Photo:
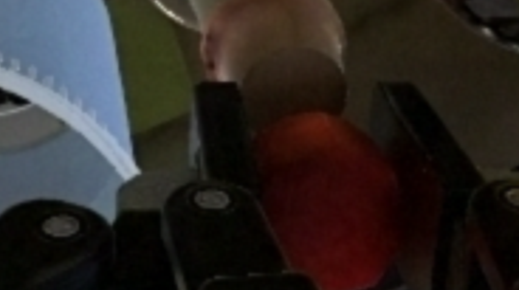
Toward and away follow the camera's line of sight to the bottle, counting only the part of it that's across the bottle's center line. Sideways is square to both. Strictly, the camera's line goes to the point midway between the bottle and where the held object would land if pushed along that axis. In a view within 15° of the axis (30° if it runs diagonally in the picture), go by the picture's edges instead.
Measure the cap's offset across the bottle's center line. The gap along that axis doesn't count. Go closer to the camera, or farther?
Closer.

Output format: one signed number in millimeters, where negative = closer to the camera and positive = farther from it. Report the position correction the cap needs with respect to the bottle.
-9.9

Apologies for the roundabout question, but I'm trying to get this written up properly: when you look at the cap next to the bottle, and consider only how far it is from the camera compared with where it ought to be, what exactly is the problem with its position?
It's too far from the camera

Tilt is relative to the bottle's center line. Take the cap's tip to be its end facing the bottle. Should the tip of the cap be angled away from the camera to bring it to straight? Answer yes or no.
no
